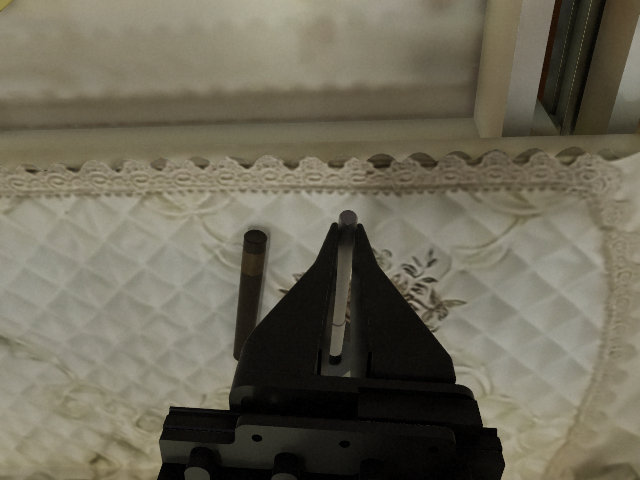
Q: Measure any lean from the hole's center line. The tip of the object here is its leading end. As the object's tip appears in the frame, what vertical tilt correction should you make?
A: Tip tilted up
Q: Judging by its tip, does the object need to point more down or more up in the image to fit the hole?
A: up
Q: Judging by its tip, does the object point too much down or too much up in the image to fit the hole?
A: down
